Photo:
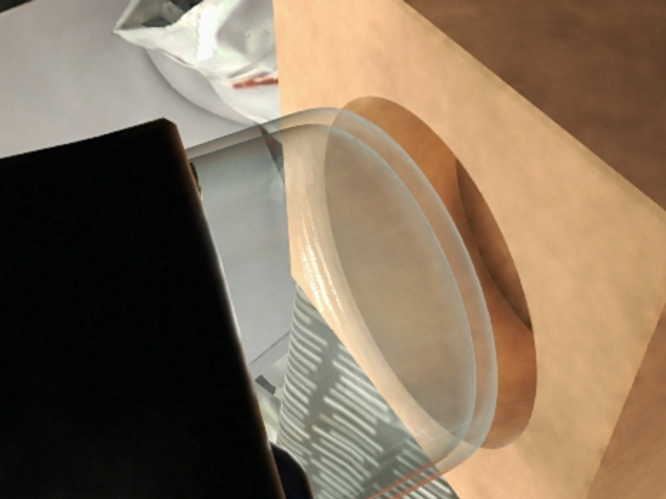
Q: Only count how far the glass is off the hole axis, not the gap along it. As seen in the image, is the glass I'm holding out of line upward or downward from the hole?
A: upward
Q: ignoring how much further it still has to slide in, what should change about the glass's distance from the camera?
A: make it farther
